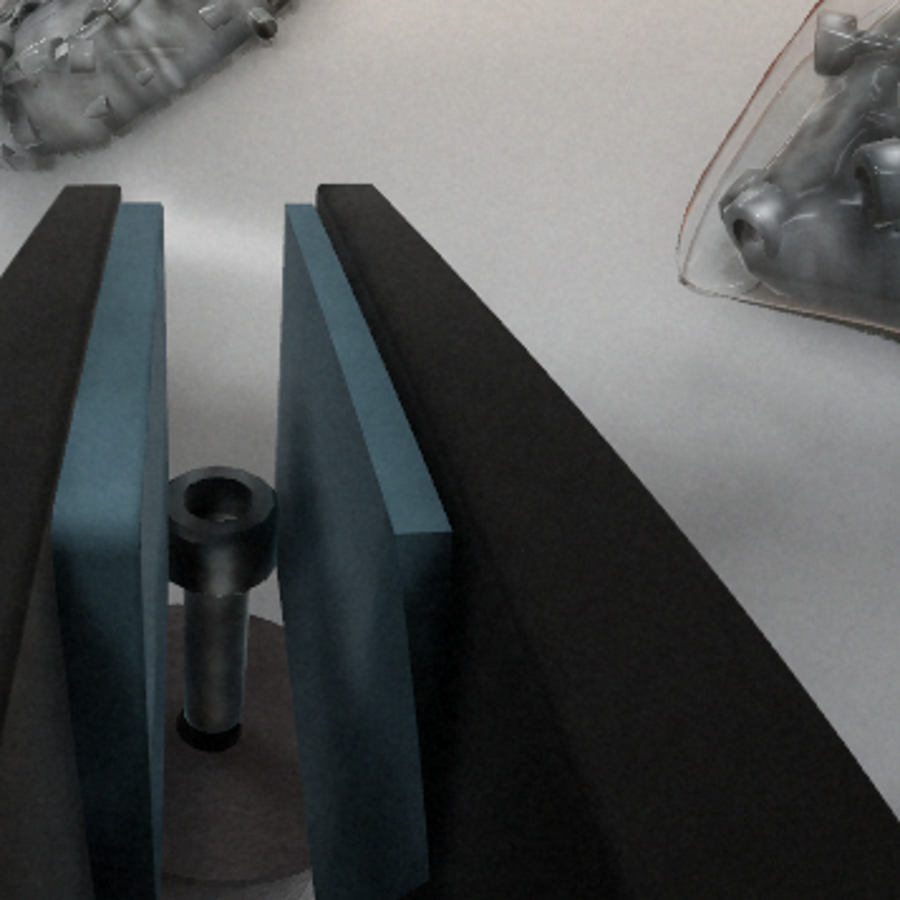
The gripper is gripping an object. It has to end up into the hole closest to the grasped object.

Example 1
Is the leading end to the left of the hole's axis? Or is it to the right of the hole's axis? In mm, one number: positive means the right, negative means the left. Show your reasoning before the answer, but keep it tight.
Leading end at (213, 713), hole at (208, 726)
Gap along the axis ≈ 2.3 mm
Pushed straight in, it lands at (208, 728)
Its miss has a component of 0.6 px to the right
Scale that way ≈ 10.46 px/mm
Offset = 0.6 / 10.46 = 0.1 mm
=> 0.1
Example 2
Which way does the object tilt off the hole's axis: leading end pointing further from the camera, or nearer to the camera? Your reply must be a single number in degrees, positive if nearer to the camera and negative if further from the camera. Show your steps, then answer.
If it were straight, the object would be seen about 41° from end-on
It's seen about 39° from end-on
Its back end leans 41 - 39 = 2° nearer to the camera, so its leading end points further from the camera
=> -2
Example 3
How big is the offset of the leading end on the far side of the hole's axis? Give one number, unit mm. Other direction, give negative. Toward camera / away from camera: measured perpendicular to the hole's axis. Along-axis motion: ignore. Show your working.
Leading end at (213, 713), hole at (208, 726)
Gap along the axis ≈ 2.3 mm
Pushed straight in, it lands at (208, 728)
Its miss has a component of 1.3 px nearer to the camera
Scale that way ≈ 7.86 px/mm
Offset = 1.3 / 7.86 = 0.2 mm
=> -0.2
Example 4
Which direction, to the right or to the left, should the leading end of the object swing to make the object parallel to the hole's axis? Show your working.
Leading end at (213, 713)
20 mm back along its center line: (217, 557)
If it were straight, that would be at (256, 557)
The difference has a component of 37.7 px to the left
At about 12.44 px/mm, that's 37.7 / 12.44 = 3.0 mm
Its back end leans asin(3.0 / 20) = 9° that way, so its leading end points to the right
=> left
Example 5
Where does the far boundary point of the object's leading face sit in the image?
(219, 691)
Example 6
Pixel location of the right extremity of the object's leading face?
(242, 718)
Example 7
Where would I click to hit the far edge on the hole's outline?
(215, 703)
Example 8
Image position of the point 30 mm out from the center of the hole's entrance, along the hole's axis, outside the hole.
(275, 480)
